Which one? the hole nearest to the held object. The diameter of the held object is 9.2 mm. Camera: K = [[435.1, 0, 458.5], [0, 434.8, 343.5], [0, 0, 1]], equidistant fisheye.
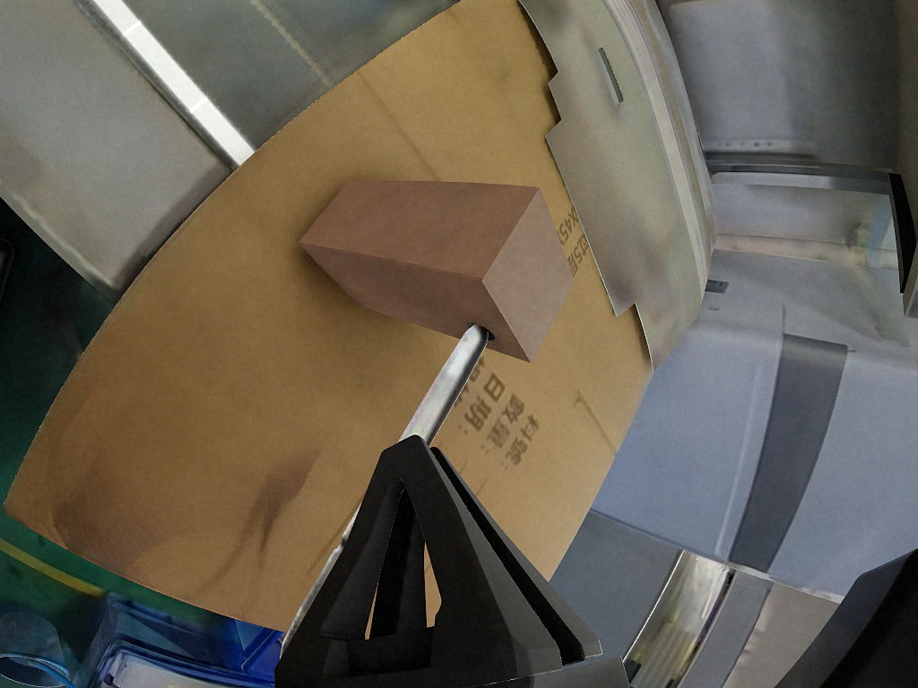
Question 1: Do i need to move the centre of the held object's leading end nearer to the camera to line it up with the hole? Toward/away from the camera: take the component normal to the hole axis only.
no
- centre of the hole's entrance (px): [481, 331]
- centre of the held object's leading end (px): [481, 328]
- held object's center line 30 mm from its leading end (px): [437, 403]
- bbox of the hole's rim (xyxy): [468, 322, 494, 340]
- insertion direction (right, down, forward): [0.50, -0.82, 0.28]
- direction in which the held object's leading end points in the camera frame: [0.49, -0.82, 0.30]
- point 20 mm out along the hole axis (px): [453, 378]
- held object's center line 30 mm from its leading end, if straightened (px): [437, 403]
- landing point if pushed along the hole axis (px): [483, 324]
